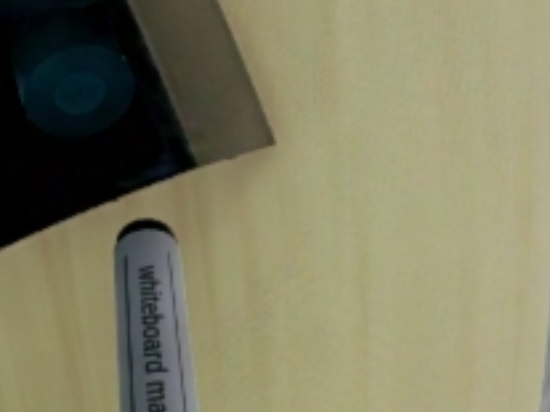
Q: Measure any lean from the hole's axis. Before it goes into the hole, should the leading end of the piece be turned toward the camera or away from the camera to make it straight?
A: toward
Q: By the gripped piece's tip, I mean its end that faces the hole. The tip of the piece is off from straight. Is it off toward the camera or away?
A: away
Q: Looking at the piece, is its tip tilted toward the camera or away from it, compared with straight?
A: away
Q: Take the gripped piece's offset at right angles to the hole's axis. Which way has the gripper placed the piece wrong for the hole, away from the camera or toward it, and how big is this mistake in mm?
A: Toward the camera, 6.2 mm.
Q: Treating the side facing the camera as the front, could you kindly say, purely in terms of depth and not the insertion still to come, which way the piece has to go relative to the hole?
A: Toward the back
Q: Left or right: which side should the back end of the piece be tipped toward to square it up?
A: Right
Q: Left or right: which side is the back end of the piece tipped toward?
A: Left
